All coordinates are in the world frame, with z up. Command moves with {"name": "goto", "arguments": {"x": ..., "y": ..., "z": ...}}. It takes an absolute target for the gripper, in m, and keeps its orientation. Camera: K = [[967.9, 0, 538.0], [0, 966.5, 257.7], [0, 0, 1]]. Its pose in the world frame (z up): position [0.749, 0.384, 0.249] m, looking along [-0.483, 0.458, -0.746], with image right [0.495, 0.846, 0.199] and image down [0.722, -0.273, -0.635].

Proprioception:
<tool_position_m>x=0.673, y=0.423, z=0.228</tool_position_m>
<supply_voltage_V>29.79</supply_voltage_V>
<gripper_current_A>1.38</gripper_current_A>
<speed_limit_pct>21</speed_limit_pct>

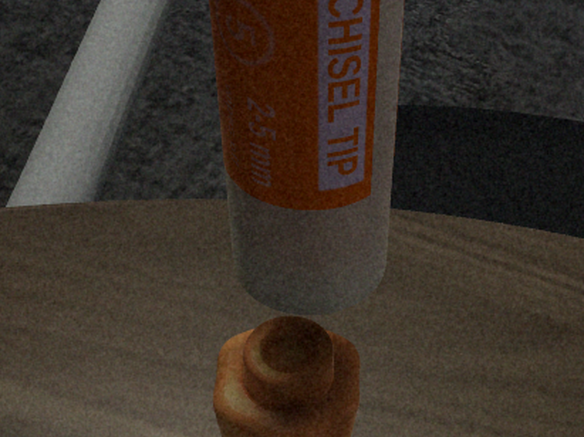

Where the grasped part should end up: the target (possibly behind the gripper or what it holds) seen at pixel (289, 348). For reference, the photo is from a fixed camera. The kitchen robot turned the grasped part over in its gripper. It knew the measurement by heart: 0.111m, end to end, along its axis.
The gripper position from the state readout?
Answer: x=0.673, y=0.423, z=0.228
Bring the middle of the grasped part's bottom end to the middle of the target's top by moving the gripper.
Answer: {"name": "goto", "arguments": {"x": 0.677, "y": 0.419, "z": 0.217}}
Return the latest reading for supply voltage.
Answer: 29.79 V
